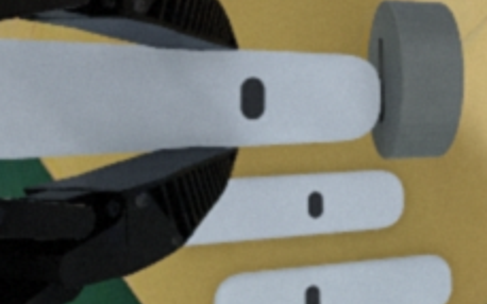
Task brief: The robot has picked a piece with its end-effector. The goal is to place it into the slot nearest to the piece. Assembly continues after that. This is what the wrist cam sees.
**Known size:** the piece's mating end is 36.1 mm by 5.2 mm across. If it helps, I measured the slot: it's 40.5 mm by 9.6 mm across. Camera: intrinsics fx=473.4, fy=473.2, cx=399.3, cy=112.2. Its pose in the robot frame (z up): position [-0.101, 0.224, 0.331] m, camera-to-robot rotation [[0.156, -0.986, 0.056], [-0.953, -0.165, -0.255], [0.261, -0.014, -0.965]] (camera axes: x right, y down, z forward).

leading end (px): [380, 97]
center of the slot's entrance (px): [381, 80]
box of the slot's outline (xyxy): [378, 38, 384, 122]
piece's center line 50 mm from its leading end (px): [273, 98]
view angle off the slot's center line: 77 deg
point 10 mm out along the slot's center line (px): [360, 80]
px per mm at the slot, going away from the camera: 0.5
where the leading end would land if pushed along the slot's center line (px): [383, 97]
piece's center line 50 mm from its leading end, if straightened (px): [269, 98]
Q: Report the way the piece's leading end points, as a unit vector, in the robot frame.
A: [0.18, -0.95, -0.26]
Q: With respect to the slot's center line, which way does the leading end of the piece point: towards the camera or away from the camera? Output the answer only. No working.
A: away
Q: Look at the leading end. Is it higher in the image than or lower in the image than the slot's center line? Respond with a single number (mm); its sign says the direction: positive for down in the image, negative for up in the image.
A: 8.2
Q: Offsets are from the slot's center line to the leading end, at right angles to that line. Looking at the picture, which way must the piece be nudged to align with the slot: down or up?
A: Up
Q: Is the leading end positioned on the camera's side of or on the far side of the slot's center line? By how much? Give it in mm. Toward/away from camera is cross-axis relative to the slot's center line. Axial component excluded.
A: Unclear from this view: somewhere between 20.0 mm to the camera's side and 1.0 mm to the camera's side. A closer look or another angle would help.
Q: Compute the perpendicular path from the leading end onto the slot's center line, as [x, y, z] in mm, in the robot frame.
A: [8.3, 1.5, -3.4]
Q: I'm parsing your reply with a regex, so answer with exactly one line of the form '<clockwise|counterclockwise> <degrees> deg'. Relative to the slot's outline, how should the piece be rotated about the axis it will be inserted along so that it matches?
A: counterclockwise 6 deg
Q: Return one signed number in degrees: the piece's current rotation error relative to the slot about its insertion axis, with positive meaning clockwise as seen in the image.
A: 6
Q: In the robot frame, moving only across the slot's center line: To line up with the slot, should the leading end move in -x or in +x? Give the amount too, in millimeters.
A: +x, 8.3 mm
